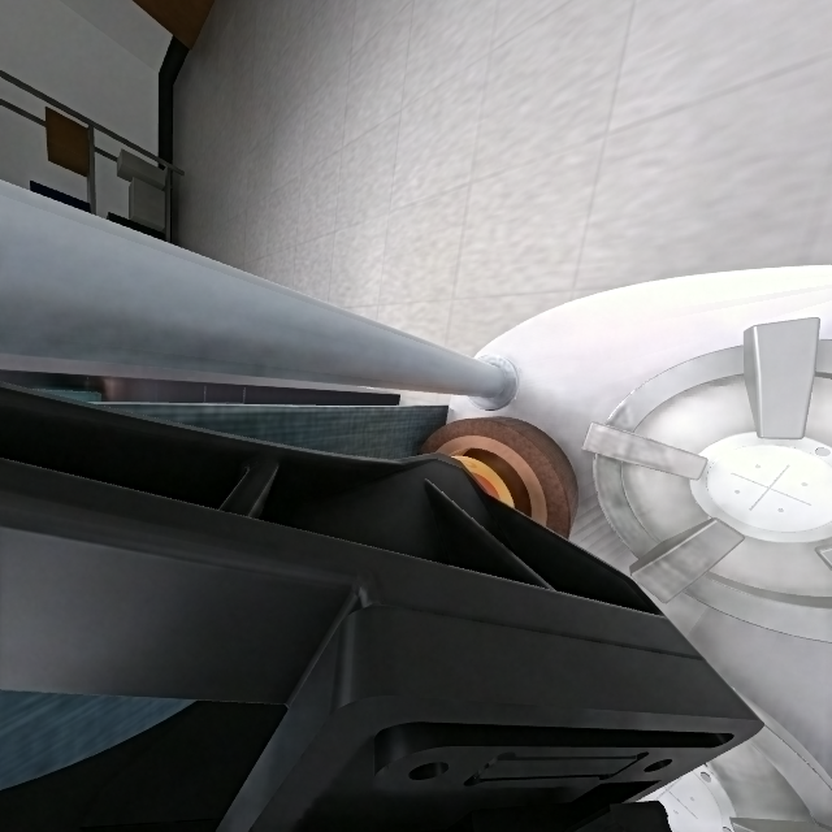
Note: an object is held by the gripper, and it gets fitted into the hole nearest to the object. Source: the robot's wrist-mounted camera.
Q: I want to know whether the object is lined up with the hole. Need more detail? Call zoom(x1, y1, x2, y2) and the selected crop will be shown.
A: zoom(370, 410, 580, 620)
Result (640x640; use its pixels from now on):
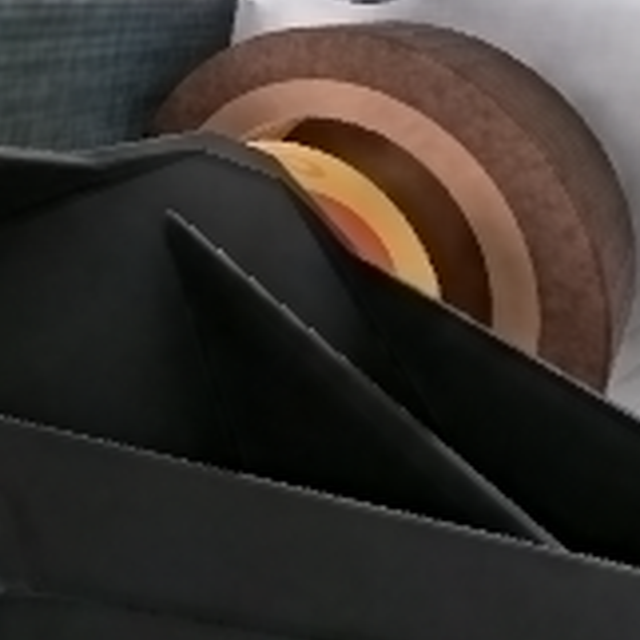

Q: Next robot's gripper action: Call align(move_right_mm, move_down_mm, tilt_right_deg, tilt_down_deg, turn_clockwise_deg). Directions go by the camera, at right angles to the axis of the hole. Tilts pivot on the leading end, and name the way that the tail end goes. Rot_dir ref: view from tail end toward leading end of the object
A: align(-2.5, 2.0, 2, 4, 0)
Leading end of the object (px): (280, 304)
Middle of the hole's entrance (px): (321, 275)
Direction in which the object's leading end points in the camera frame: [0.62, 0.04, 0.78]
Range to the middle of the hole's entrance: 17.6 cm
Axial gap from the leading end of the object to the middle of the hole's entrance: 23.7 mm
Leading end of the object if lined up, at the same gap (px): (267, 312)
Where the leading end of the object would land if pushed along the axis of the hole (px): (333, 268)
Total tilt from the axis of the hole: 4 degrees
